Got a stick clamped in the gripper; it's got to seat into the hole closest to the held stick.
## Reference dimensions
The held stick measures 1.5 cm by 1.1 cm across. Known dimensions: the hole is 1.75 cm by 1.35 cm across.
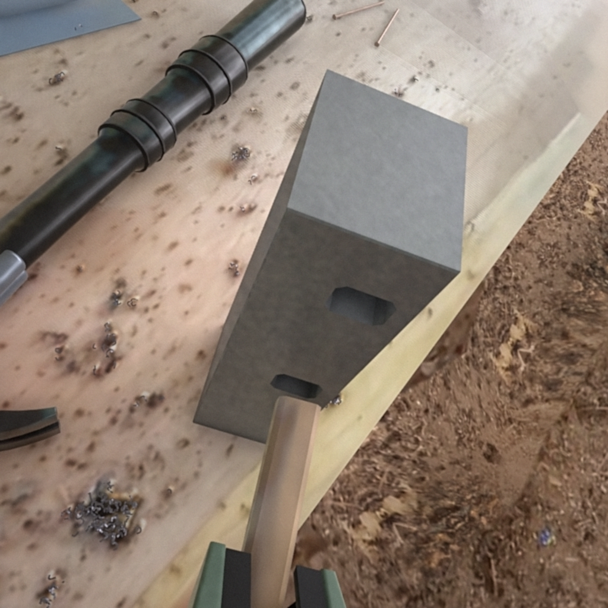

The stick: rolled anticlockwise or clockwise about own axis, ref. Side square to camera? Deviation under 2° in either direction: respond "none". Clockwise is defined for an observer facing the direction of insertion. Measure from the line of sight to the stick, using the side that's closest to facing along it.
Clockwise
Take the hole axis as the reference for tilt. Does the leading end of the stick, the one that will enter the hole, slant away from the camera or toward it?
toward
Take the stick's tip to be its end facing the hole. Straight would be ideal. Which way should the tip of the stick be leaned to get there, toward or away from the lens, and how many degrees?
Away from the lens, 5°
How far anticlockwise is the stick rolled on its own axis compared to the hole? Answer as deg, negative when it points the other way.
3
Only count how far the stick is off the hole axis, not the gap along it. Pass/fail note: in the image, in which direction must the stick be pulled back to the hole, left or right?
Left
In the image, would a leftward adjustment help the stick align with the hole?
Yes
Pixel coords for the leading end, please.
[298, 404]
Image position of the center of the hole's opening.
[296, 386]
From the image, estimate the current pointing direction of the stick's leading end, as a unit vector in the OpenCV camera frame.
[0.20, -0.86, 0.47]
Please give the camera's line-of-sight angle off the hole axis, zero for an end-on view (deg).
65
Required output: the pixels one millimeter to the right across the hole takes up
2.8
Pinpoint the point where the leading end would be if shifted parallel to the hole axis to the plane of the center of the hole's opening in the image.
[301, 387]
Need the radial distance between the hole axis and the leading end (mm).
2.1
